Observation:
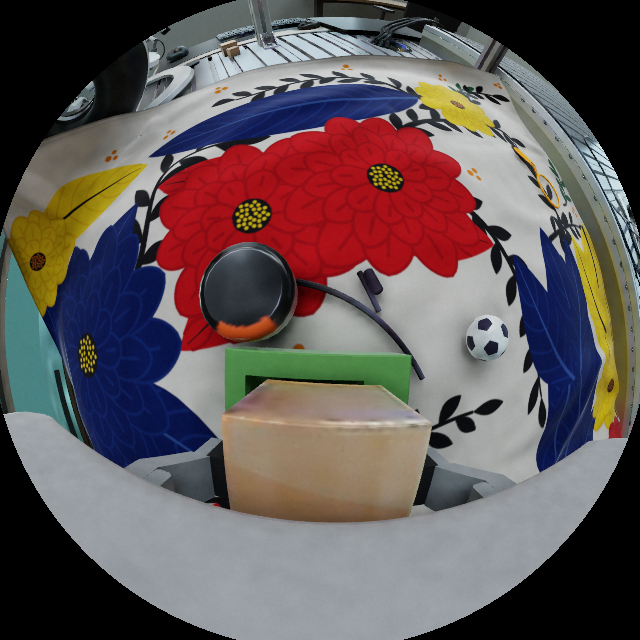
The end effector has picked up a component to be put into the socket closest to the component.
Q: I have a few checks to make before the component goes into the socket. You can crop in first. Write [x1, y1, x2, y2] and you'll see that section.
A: [150, 300, 420, 570]
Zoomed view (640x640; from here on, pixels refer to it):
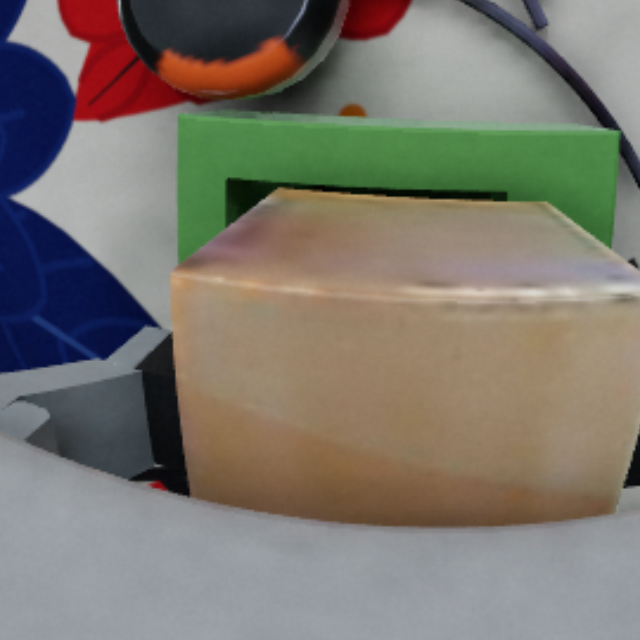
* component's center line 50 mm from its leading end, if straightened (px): [411, 460]
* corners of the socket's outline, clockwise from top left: [226, 177], [508, 191], [486, 429], [234, 414]
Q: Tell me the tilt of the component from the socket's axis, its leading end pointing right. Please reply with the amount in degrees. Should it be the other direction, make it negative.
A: 1
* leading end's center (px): [405, 323]
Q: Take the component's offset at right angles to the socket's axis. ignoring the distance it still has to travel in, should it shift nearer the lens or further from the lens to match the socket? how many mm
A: further from the lens, 1.1 mm
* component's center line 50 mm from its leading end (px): [407, 462]
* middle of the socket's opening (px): [361, 319]
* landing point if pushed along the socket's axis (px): [405, 317]
